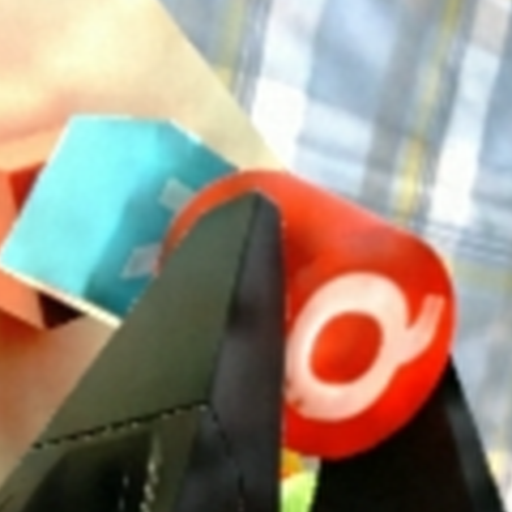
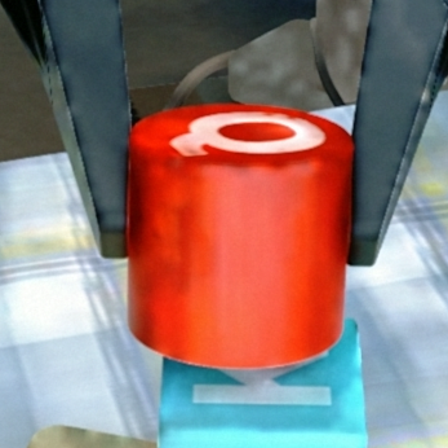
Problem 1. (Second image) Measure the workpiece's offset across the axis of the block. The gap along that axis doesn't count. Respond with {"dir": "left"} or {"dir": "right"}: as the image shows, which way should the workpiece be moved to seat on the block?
{"dir": "right"}
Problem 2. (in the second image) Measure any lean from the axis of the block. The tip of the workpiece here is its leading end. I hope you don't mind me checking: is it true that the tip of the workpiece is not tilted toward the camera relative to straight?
No
